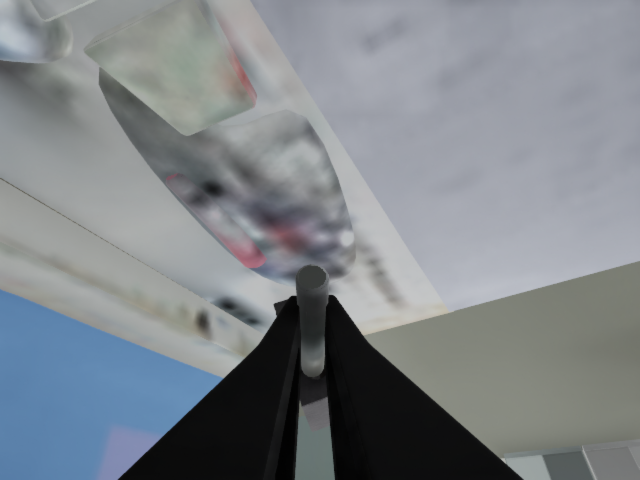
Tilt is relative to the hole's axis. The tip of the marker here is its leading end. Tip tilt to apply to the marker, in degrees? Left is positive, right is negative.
-5°
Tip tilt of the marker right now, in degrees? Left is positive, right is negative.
+5°
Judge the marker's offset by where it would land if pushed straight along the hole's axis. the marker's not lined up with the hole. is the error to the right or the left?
to the left
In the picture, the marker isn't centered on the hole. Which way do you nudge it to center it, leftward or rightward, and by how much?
Rightward, 1.5 mm
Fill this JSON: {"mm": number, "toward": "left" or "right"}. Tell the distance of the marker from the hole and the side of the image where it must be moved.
{"mm": 1.5, "toward": "right"}
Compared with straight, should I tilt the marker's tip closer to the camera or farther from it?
Closer to the camera.
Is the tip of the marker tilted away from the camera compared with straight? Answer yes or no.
yes
